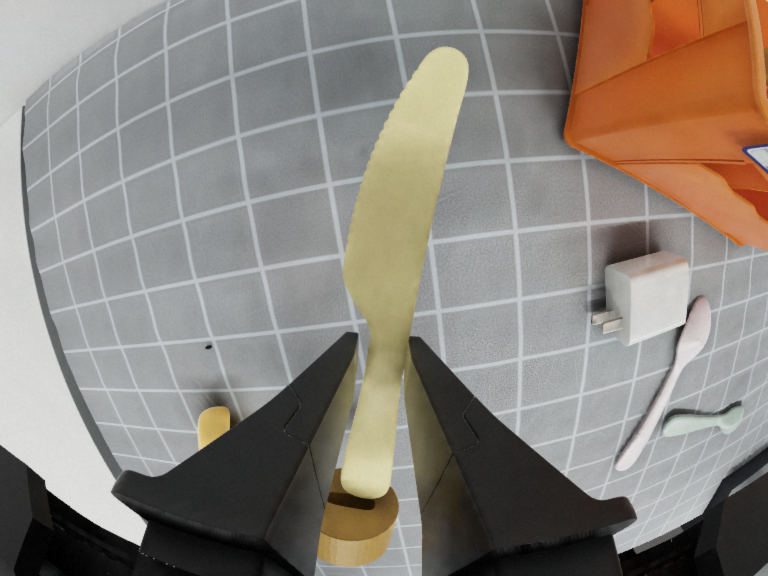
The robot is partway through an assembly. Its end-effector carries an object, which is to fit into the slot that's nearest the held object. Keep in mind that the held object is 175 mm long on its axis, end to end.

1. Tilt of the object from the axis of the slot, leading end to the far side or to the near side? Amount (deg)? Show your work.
If it were straight, the object would be seen about 39° from end-on
It's seen about 31° from end-on
Its back end leans 39 - 31 = 8° to the near side, so its leading end points to the far side
Final answer: Far side, 8°
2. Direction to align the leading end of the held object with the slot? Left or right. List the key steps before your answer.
Leading end at x=363, y=496, slot at x=350, y=500
Gap along the axis ≈ 2.7 mm
Pushed straight in, it lands at x=362, y=499
Its miss has a component of 12.0 px right
Scale that way ≈ 2.1 px/mm
Offset = 12.0 / 2.1 = 5.7 mm
Final answer: Left
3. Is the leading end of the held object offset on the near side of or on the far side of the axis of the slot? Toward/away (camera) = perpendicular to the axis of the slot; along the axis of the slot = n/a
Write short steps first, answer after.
Leading end at x=363, y=496, slot at x=350, y=500
Gap along the axis ≈ 2.7 mm
Pushed straight in, it lands at x=362, y=499
Its miss has a component of 3.0 px to the far side
Scale that way ≈ 1.54 px/mm
Offset = 3.0 / 1.54 = 1.9 mm
Final answer: Far side
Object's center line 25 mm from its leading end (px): x=367, y=467
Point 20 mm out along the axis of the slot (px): x=352, y=474
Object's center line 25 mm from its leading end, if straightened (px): x=367, y=461
